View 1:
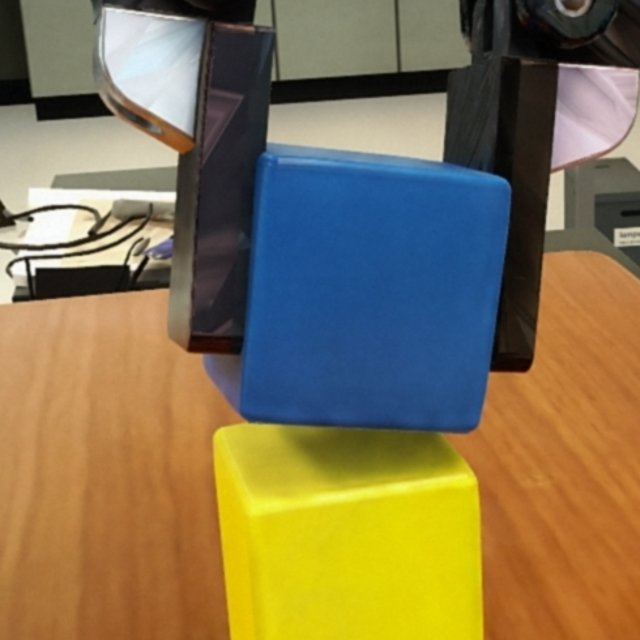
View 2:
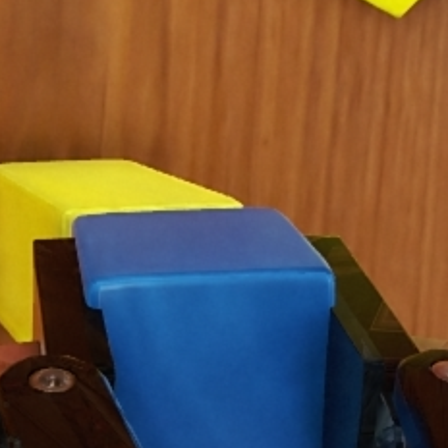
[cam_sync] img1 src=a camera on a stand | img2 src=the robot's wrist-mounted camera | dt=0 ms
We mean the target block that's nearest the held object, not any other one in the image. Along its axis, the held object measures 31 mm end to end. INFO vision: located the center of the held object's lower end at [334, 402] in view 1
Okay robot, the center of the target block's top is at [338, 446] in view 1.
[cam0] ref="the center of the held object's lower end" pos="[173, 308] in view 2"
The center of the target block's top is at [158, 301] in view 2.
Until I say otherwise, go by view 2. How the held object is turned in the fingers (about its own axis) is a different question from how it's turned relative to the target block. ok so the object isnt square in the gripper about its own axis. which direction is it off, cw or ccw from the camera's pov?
ccw
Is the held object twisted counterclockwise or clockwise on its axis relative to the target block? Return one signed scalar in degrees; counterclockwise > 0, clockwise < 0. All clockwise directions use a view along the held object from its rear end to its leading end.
1
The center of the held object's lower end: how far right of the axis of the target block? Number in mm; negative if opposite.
0
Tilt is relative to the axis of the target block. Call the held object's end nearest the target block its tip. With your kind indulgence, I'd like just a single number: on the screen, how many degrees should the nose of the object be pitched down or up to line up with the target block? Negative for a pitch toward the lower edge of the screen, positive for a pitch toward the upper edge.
-6°
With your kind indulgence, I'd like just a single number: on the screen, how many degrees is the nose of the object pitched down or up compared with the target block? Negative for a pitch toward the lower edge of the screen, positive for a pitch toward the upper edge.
+6°
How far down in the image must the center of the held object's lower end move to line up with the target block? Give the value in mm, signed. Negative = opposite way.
0
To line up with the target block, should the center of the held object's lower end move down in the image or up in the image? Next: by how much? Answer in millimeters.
0 mm
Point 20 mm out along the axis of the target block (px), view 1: [329, 296]
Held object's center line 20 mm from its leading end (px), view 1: [352, 245]
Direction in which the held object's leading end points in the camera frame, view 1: [-0.11, 0.97, 0.20]
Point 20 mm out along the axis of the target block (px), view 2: [206, 334]
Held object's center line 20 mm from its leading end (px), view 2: [196, 360]
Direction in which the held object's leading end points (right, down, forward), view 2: [-0.05, -0.24, 0.97]
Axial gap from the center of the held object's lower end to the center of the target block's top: 6 mm
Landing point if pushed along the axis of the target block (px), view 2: [159, 299]
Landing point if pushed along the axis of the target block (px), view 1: [337, 448]
